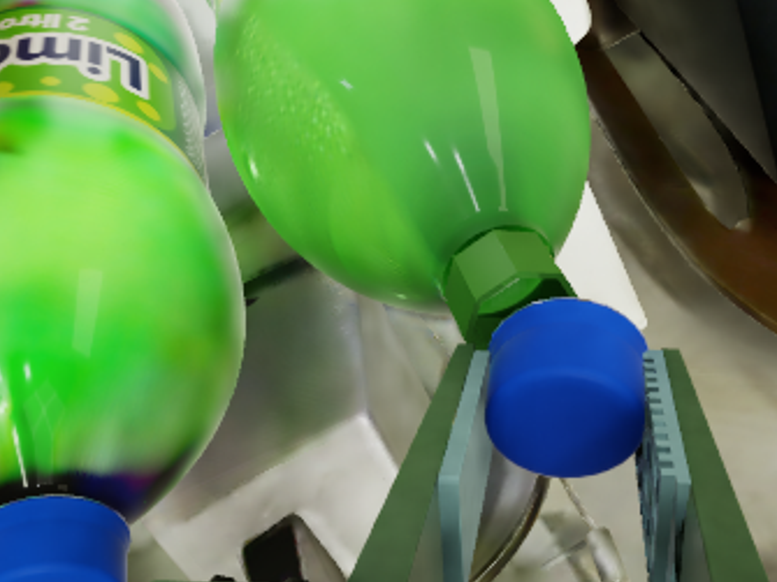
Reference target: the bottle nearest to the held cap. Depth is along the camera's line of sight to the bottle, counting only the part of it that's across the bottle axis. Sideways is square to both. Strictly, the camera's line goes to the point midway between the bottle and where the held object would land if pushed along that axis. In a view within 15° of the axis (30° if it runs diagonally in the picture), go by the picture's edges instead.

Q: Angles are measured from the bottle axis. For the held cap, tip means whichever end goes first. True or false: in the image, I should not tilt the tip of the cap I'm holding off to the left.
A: False

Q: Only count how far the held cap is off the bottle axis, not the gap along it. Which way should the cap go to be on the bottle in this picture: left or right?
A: left

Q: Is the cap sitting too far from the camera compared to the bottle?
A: Yes

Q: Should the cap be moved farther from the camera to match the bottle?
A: No
